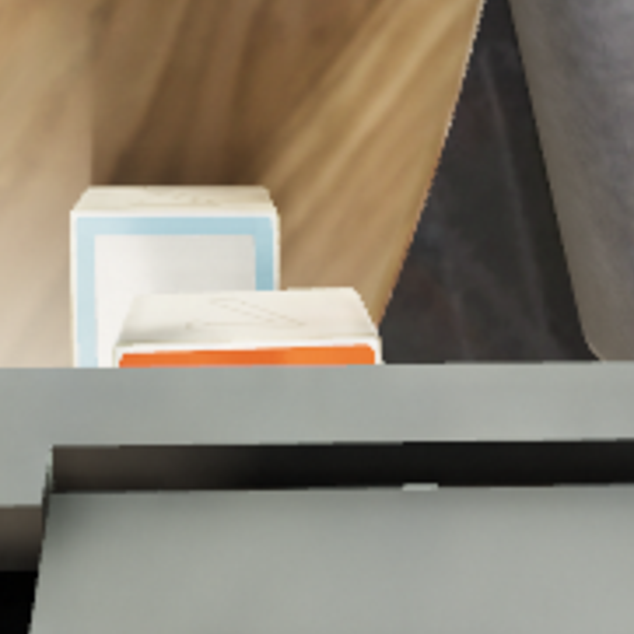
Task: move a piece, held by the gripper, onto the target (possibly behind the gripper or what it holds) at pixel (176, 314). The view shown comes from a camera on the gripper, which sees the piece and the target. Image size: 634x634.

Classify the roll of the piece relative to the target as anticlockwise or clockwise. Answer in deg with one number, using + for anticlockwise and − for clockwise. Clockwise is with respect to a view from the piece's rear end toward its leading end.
1

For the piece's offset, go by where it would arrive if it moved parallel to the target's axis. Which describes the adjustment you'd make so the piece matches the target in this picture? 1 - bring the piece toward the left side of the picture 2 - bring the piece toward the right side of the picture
1

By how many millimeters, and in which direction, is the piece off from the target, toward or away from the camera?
7.8 mm away from the camera

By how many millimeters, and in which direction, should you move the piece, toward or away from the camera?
7.8 mm toward the camera
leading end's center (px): (247, 407)
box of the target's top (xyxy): [73, 212, 278, 417]
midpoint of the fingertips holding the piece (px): (241, 395)
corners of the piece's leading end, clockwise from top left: (131, 293), (356, 284), (363, 521), (135, 532)
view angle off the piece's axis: 17°
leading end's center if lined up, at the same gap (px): (171, 342)
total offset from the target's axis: 13.0 mm
